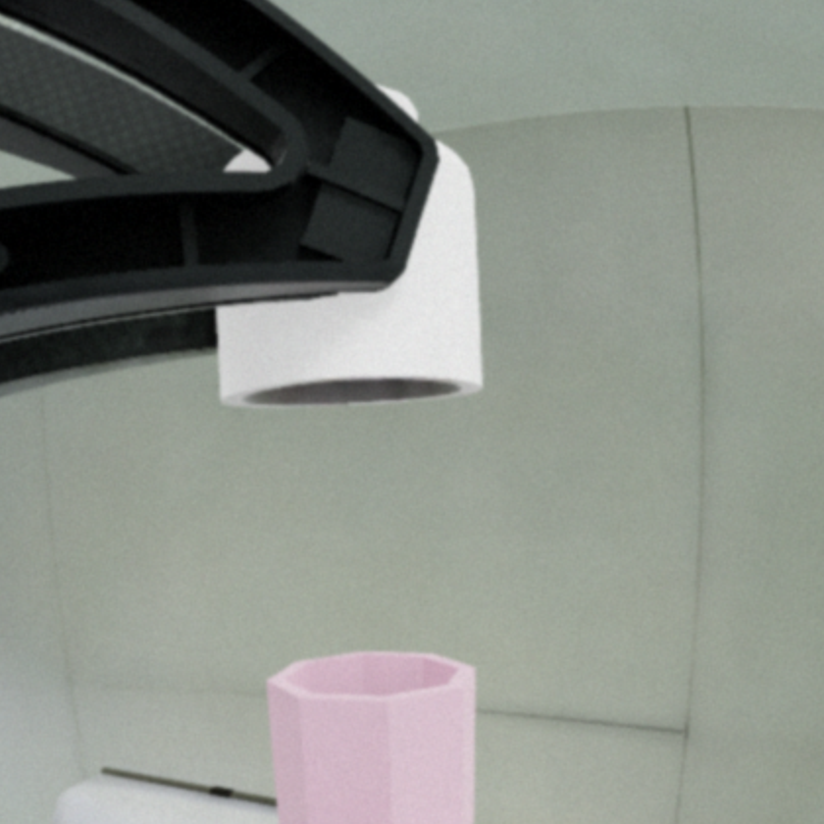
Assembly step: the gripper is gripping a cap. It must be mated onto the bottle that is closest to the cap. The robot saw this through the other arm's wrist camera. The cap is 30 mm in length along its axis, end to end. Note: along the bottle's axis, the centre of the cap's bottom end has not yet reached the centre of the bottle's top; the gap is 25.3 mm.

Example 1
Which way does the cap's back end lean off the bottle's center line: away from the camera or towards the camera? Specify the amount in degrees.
towards, 1°
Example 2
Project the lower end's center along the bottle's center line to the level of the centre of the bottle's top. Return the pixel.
(361, 657)
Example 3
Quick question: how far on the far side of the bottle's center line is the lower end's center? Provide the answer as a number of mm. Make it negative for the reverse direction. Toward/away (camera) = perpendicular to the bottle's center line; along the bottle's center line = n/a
6.5
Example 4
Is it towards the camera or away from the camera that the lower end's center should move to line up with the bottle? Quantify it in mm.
towards, 6.5 mm
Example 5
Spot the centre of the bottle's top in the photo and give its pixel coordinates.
(370, 672)
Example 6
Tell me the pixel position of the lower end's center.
(351, 392)
